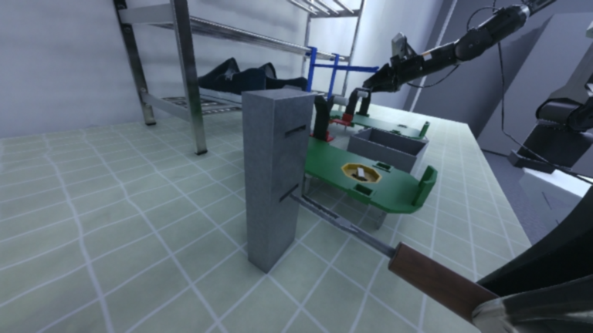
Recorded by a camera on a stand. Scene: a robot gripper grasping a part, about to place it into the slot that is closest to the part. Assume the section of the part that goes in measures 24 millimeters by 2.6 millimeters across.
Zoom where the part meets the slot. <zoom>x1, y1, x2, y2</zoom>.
<zoom>250, 130, 410, 290</zoom>
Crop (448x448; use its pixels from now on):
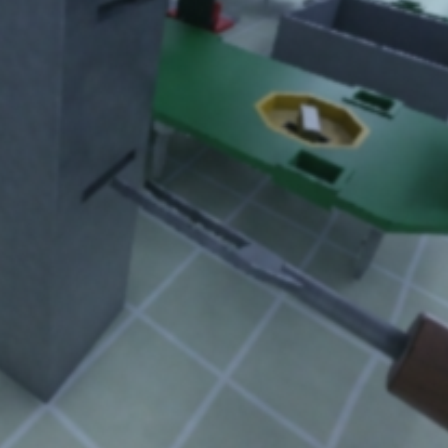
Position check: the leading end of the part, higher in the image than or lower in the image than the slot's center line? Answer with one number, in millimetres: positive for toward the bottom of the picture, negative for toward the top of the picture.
-0.2
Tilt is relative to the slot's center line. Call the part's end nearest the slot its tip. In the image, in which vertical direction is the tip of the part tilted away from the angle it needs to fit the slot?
Up
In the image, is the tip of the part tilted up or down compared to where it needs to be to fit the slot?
up
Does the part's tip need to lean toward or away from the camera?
It needs to lean toward the camera.
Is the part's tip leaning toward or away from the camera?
It's leaning away from the camera.
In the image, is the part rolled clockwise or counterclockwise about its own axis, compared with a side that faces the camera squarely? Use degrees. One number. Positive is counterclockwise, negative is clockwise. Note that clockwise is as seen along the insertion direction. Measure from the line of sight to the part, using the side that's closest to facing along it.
12
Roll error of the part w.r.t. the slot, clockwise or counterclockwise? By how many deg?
31 degrees clockwise
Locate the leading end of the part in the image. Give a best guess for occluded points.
(129, 182)
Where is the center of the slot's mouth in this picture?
(110, 173)
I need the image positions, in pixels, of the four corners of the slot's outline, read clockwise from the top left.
(84, 190), (135, 148), (133, 159), (83, 202)
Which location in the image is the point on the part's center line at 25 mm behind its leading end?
(206, 229)
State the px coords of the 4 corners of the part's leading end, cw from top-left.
(112, 176), (148, 178), (144, 186), (107, 185)
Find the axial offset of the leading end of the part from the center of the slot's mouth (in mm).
6.1
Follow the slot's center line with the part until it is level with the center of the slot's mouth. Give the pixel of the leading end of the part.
(111, 173)
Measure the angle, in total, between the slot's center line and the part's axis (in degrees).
6
